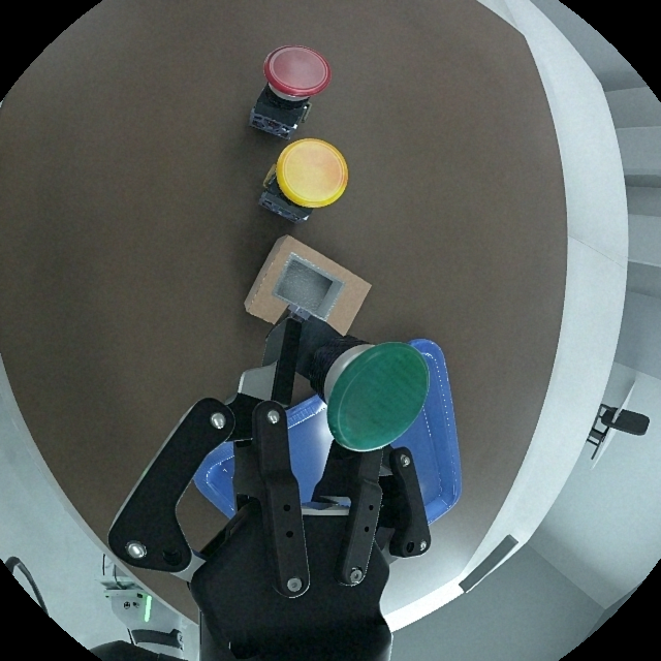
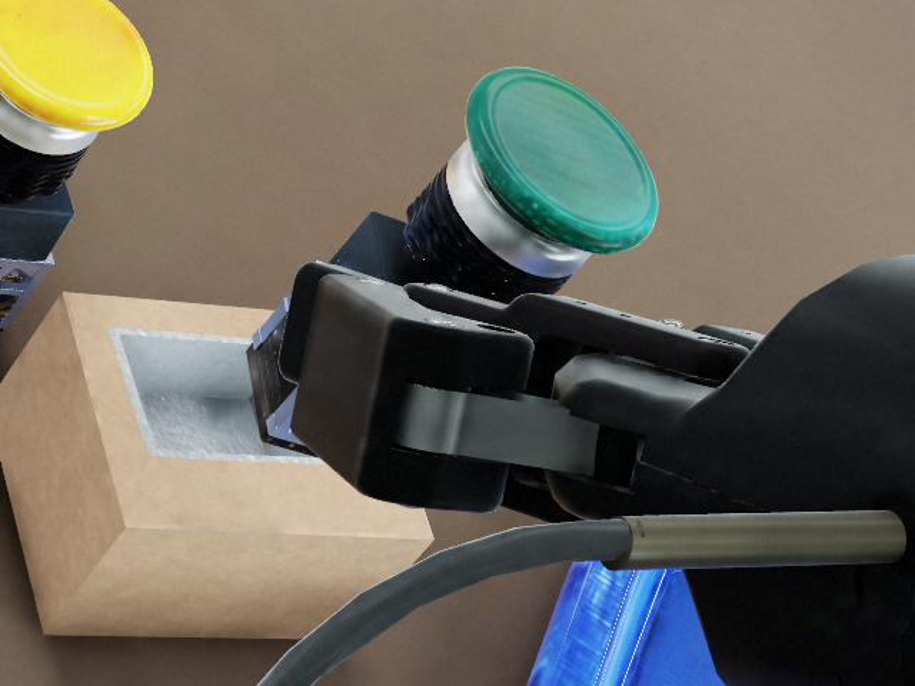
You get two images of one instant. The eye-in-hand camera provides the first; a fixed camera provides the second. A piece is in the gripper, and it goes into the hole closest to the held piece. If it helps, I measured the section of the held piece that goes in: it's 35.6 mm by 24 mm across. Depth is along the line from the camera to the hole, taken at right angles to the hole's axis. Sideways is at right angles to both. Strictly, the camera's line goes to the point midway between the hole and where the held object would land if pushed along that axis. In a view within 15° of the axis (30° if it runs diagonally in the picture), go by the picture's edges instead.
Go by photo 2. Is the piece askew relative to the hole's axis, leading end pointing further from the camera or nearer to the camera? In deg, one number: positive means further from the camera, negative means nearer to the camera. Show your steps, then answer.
Leading end at x=330, y=420
50 mm back along its center line: x=478, y=253
If it were straight, that would be at x=462, y=257
The difference has a component of 14.8 px further from the camera
At about 3.58 px/mm, that's 14.8 / 3.58 = 4.1 mm
Its rear end leans asin(4.1 / 50) = 5° that way, so its leading end points nearer to the camera
So: -5

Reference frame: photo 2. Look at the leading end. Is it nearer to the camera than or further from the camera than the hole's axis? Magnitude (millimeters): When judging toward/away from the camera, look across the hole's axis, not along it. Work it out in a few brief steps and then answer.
Photo 2: leading end at x=330, y=420, hole at x=222, y=397
Photo 1: leading end at x=300, y=338, hole at x=309, y=288
Let g be the gap along the axis, d the offset away from photo 2's camera, and s the offset to the right in photo 2
s ≈ 18.9 mm
In photo 2 it looks 8.6 mm out along the axis: 0.72 g + 0.69 d - 0.02 s = 8.6
In photo 1 it looks 27.2 mm across the axis (down is positive): -0.61 d + 0.79 s = 27.2
Solving: g = 31.7 mm, d = -20.1 mm
So: nearer, 20.1 mm

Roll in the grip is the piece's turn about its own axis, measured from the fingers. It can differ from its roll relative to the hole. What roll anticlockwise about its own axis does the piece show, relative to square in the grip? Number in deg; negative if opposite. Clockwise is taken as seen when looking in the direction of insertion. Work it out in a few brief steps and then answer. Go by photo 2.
Across its leading end, its midline runs from x=249, y=395 to x=409, y=444
Square in the fingers, that would run from x=253, y=411 to x=405, y=428
So it's rolled about 12° clockwise
So: -12

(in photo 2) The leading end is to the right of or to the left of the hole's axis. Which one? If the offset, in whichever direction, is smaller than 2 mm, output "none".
right

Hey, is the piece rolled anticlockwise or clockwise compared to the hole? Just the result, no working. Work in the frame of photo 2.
clockwise

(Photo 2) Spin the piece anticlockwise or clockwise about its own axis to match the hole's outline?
anticlockwise

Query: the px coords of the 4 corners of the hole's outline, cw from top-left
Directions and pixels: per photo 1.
x=293, y=255, x=342, y=283, x=323, y=319, x=273, y=293

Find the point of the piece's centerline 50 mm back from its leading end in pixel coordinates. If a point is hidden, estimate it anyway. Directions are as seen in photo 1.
x=343, y=372

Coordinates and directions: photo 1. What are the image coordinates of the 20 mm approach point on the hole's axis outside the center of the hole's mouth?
x=318, y=291

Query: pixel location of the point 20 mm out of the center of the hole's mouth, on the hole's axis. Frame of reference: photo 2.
x=268, y=337

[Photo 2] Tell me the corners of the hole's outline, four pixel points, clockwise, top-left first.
x=119, y=334, x=290, y=347, x=325, y=459, x=152, y=449

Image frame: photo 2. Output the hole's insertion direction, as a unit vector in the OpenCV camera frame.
[-0.49, 0.59, 0.65]

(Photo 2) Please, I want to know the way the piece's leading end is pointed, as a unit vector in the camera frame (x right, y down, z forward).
[-0.55, 0.60, 0.58]

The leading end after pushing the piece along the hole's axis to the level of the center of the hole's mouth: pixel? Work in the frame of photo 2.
x=254, y=514

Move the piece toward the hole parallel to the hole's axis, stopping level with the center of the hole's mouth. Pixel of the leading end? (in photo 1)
x=288, y=325
